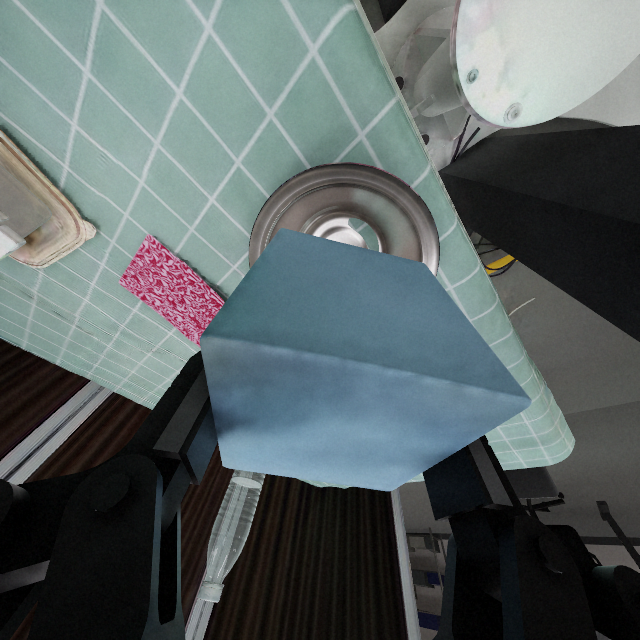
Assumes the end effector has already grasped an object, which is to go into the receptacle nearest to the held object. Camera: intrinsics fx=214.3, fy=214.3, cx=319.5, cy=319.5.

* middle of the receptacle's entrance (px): (339, 277)
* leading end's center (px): (335, 308)
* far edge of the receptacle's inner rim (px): (332, 341)
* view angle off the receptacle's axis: 27°
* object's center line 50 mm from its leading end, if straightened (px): (326, 389)
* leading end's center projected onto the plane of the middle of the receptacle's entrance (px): (339, 270)

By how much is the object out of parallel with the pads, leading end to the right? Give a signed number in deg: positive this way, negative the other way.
0

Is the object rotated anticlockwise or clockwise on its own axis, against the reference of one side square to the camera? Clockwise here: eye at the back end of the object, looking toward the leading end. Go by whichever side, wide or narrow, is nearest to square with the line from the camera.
clockwise

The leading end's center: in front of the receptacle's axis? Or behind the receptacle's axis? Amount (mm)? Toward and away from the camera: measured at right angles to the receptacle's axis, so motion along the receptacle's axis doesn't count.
in front, 5.6 mm

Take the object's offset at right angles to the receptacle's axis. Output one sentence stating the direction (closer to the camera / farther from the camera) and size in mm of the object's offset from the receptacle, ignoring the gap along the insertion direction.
The object is 5.6 mm closer to the camera.
